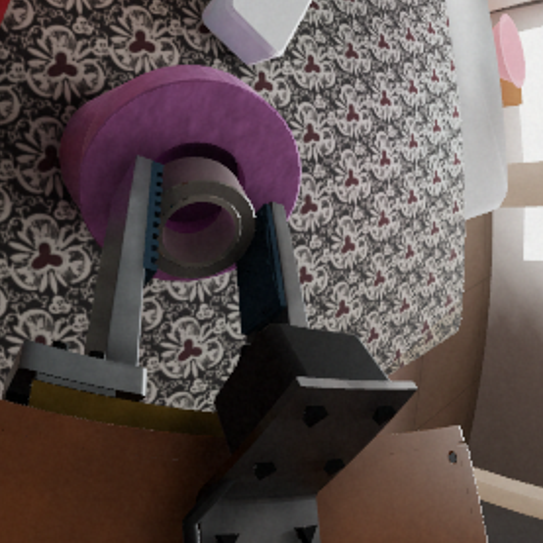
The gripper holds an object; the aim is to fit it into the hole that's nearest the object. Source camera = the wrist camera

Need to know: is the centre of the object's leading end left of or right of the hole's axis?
Left
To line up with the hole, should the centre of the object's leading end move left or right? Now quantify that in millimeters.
Right, 3.0 mm
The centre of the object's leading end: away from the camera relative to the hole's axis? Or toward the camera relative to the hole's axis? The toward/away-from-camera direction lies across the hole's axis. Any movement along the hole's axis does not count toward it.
Away
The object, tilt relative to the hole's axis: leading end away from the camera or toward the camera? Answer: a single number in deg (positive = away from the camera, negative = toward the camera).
0
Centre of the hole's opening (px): x=193, y=192
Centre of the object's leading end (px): x=189, y=205
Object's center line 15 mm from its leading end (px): x=197, y=227
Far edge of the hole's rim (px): x=208, y=233
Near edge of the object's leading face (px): x=173, y=159
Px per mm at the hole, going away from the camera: 2.3
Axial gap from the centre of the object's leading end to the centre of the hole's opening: 4.6 mm
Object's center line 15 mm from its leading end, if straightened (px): x=197, y=227
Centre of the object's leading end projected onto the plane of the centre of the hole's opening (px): x=188, y=199
